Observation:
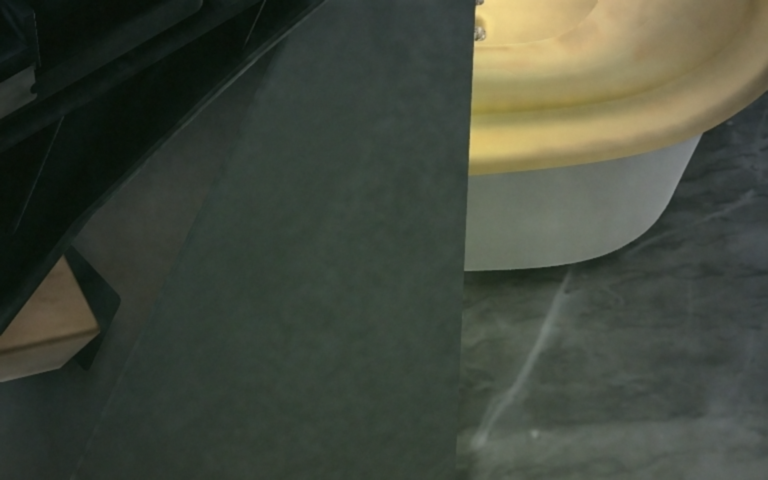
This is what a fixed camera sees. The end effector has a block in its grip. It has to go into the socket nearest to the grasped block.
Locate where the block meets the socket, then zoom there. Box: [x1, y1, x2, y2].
[0, 170, 270, 440]
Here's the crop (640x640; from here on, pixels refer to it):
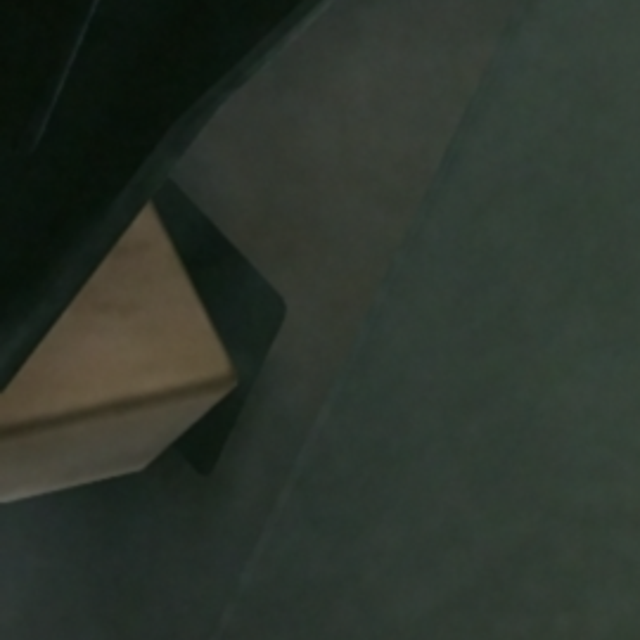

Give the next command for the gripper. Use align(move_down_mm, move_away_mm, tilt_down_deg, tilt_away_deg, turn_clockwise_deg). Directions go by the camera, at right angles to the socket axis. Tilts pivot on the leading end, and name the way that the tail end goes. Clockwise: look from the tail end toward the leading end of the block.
align(0.0, -0.3, -5, 0, -23)

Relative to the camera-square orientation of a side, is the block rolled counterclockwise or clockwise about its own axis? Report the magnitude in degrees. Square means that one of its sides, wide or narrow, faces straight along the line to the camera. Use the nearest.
22° counterclockwise
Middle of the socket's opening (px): [151, 289]
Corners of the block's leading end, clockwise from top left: [13, 205], [112, 109], [248, 381], [145, 473]
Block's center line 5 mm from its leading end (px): [81, 301]
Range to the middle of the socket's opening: 42.1 cm
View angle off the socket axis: 49°
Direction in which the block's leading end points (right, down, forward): [0.64, -0.14, 0.76]
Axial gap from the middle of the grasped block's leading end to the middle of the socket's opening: 2 mm
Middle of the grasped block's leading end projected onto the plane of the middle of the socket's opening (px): [149, 290]
